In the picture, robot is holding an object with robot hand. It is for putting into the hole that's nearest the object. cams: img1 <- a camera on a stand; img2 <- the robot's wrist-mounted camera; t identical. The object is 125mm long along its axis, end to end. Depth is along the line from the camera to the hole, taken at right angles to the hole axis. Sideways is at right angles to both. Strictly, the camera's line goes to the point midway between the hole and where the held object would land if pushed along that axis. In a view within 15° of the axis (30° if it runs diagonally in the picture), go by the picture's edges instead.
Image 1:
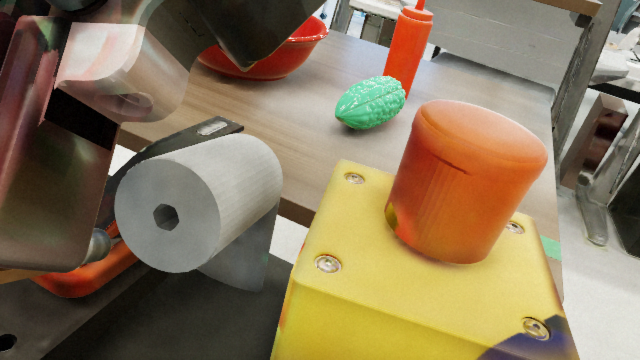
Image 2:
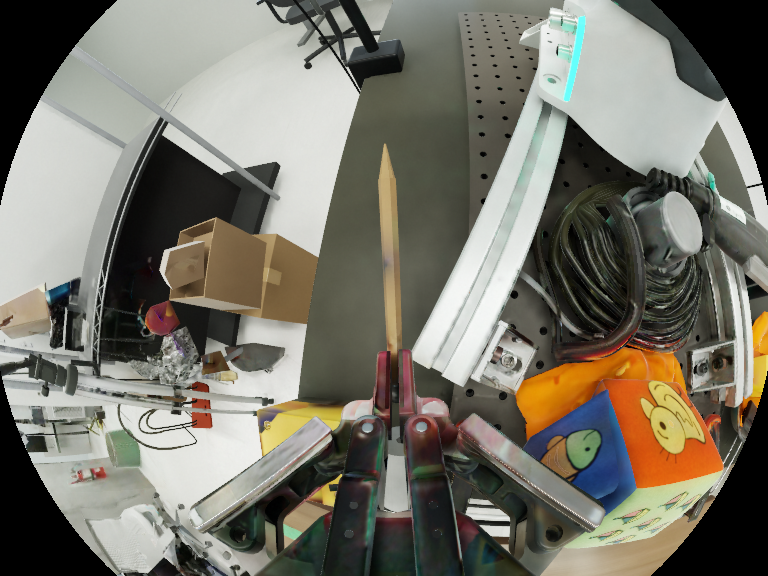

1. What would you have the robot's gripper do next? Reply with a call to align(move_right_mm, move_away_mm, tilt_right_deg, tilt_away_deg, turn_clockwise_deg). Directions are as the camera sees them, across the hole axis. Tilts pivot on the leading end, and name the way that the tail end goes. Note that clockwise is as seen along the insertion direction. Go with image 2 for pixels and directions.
align(3.1, 3.8, 0, 14, 0)
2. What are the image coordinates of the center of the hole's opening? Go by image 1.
(166, 217)
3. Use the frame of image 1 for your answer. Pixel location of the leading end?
(98, 244)
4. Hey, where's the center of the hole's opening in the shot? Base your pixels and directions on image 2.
(402, 440)
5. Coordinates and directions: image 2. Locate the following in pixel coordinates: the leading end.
(396, 399)
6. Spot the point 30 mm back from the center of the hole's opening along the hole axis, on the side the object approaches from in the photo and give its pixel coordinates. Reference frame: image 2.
(402, 396)
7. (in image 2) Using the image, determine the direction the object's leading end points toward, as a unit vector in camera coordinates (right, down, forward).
[0.05, 0.95, 0.30]
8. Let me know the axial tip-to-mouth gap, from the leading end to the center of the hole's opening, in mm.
30.0 mm
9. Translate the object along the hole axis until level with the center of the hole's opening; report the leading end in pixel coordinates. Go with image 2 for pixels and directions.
(397, 443)
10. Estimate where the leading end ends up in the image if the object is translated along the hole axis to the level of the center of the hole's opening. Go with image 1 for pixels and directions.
(175, 205)
